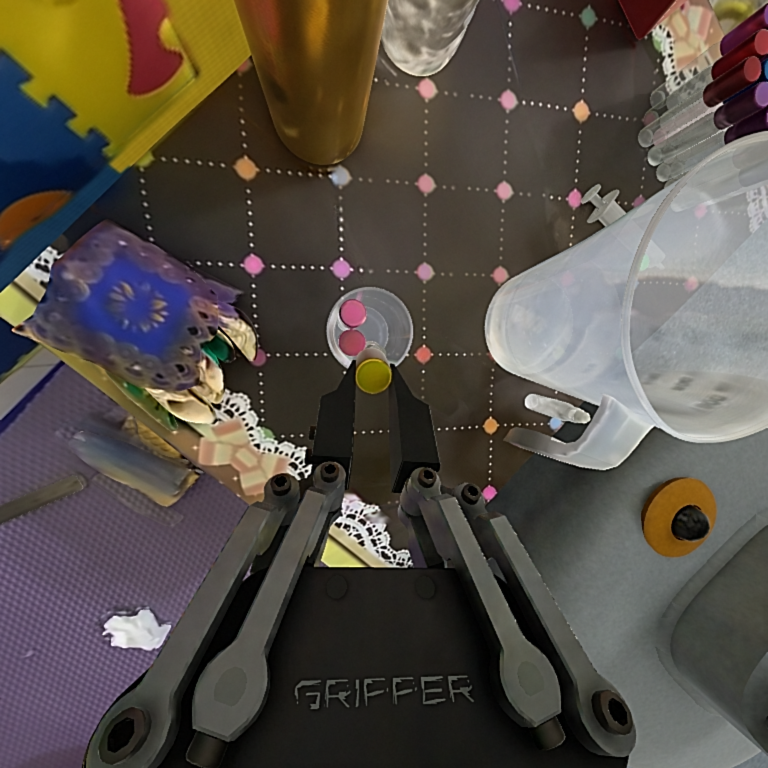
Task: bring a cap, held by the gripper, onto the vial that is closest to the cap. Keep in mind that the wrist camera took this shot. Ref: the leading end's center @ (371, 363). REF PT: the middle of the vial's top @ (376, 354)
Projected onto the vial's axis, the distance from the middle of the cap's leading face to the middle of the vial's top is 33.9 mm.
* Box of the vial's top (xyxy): [366, 344, 386, 364]
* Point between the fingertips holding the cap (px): (372, 364)
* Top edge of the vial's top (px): (376, 344)
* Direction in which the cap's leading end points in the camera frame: [-0.09, -0.31, 0.95]
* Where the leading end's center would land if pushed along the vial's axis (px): (364, 359)
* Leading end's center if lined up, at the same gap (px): (385, 357)
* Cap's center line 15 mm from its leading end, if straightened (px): (375, 366)
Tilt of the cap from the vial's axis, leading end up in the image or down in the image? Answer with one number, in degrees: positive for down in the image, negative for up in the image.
-10
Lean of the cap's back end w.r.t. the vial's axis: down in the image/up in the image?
Down
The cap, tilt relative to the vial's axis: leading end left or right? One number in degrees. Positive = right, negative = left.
4
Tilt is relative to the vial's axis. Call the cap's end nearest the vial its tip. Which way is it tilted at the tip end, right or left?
right
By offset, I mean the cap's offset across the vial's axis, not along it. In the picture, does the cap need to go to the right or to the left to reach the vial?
It needs to go to the right.
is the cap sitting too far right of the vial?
no
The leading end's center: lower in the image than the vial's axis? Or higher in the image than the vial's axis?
Lower
